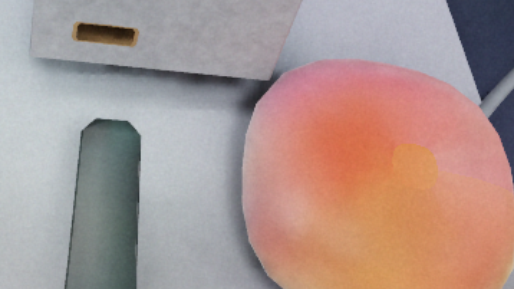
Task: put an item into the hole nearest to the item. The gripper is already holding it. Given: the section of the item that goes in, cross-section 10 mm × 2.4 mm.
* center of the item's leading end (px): x=111, y=123
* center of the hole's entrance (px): x=105, y=34
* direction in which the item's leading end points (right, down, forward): [0.06, -0.80, 0.59]
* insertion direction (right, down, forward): [-0.05, -0.66, 0.75]
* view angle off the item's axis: 53.4°
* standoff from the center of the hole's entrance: 27.4 mm
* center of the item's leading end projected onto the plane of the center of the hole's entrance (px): x=105, y=33

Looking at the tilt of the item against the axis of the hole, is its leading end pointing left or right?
right

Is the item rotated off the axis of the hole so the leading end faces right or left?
right

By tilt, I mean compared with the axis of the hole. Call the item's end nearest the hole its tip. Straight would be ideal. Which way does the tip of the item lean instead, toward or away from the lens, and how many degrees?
Toward the lens, 11.5°

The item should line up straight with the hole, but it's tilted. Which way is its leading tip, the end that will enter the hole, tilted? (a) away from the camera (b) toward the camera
b

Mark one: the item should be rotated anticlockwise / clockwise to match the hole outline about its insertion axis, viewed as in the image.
clockwise

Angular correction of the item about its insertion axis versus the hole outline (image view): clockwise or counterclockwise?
clockwise

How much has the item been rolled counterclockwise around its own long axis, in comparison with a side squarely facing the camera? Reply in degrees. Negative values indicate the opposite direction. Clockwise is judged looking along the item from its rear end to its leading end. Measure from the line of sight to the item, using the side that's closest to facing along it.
-1.6
